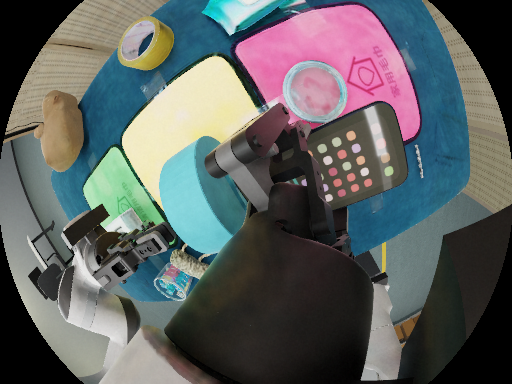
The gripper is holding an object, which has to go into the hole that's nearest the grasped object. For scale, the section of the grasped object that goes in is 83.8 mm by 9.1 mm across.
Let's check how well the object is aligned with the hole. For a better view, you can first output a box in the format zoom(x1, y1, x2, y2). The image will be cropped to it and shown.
zoom(180, 70, 440, 330)
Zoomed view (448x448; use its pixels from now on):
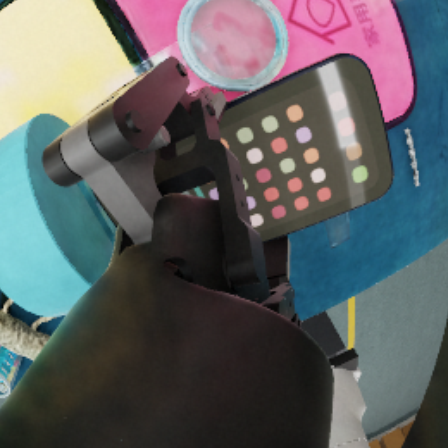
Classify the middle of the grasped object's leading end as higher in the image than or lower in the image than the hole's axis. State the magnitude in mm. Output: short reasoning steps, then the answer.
Leading end at (120, 229), hole at (90, 200)
Gap along the axis ≈ 12.0 mm
Pushed straight in, it lands at (105, 236)
Its miss has a component of 38.7 px toward the bottom of the picture
Scale that way ≈ 1.49 px/mm
Offset = 38.7 / 1.49 = 26.0 mm
So: 26.0 mm lower
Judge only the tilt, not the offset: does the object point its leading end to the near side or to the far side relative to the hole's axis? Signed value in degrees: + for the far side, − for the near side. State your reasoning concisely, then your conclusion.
If it were straight, the object would be seen about 72° from end-on
It's seen about 57° from end-on
Its back end leans 72 - 57 = 15° to the near side, so its leading end points to the far side
So: +15
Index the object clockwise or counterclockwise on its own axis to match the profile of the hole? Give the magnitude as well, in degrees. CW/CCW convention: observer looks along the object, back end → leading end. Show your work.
Across its leading end, its midline runs from (92, 188) to (146, 266)
Matched to the hole, that would run from (92, 188) to (146, 267)
So it's rolled about 1° counterclockwise
So: 1° clockwise
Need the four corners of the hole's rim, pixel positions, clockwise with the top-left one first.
(55, 146), (61, 143), (121, 247), (119, 255)
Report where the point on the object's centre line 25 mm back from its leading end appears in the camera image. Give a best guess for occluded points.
(152, 217)
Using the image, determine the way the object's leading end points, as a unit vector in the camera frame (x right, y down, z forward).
[-0.80, 0.35, 0.49]
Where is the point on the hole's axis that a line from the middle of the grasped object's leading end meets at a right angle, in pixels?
(105, 193)
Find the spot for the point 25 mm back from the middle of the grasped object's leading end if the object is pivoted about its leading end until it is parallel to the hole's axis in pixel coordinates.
(155, 215)
